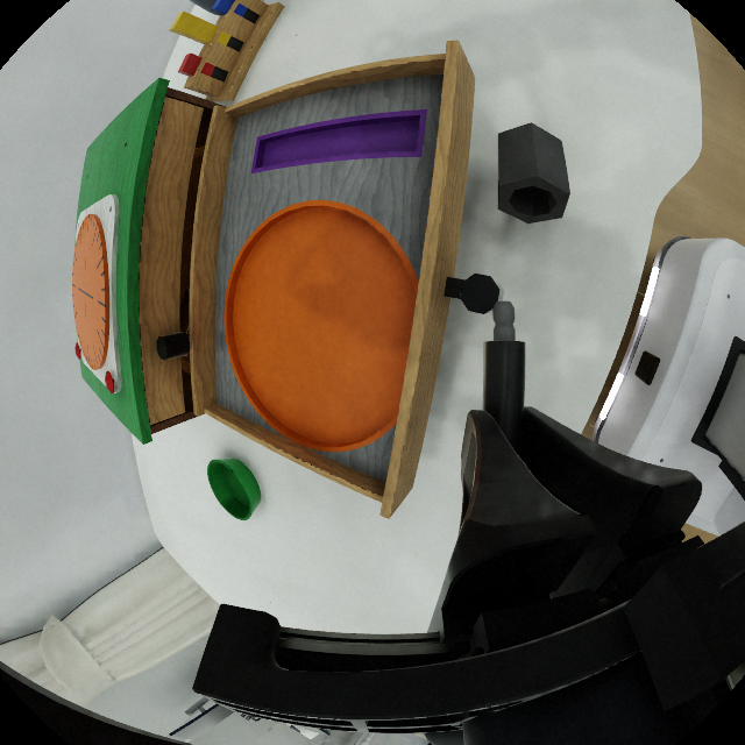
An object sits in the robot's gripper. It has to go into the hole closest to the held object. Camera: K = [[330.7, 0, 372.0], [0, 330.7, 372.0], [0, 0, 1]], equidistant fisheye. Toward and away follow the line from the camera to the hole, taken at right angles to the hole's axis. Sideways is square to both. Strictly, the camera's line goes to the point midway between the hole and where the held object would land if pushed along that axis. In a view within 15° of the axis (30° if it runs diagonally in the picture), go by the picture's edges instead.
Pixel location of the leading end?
[503, 302]
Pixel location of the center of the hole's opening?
[532, 202]
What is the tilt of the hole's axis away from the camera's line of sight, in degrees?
51 degrees
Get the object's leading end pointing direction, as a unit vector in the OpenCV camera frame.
[0.00, -1.00, -0.05]
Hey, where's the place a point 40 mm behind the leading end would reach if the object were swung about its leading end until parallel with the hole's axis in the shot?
[490, 415]
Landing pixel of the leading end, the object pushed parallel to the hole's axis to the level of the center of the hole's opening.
[507, 206]
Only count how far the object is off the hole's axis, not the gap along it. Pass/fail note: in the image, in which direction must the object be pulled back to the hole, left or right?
Right
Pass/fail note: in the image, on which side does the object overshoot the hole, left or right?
Left
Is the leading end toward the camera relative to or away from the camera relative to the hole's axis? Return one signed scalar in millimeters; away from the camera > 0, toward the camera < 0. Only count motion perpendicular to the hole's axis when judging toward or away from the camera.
+3.7
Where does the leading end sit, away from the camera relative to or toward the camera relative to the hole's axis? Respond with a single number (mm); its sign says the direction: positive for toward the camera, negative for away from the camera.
-3.7
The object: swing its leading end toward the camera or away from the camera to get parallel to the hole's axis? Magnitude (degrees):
Away, 13 degrees
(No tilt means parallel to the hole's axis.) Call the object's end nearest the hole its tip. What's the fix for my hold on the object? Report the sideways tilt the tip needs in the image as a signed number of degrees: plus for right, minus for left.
6°
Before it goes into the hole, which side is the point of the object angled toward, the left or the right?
It's angled toward the left.
